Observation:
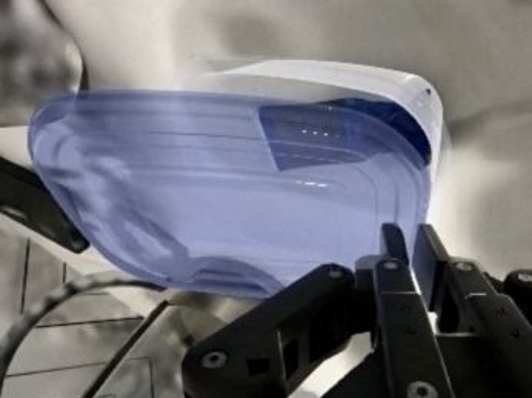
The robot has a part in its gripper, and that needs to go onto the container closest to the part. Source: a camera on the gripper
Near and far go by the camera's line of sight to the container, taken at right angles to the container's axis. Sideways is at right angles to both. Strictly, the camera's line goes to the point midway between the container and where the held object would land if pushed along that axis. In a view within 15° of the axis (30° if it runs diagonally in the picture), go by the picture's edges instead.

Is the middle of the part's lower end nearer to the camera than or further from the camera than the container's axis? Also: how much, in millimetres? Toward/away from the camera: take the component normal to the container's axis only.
2.1 mm further
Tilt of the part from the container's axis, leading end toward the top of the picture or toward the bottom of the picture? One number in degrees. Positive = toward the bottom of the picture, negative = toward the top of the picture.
-21
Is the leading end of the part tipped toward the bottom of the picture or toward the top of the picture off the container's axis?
up
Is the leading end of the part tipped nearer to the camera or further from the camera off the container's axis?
further
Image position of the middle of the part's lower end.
(242, 218)
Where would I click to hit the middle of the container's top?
(295, 181)
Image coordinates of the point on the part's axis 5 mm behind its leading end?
(239, 226)
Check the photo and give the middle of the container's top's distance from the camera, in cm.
20.7 cm
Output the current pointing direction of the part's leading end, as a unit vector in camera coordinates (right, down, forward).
[0.08, -0.78, 0.63]
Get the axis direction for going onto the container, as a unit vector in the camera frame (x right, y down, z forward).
[0.39, -0.60, 0.70]
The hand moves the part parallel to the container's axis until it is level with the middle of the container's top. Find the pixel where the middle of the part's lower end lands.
(286, 176)
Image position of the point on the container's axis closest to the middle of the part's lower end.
(251, 224)
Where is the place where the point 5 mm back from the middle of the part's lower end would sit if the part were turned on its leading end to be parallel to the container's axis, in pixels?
(235, 224)
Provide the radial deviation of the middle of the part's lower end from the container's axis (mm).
5.2
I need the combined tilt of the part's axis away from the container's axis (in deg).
21
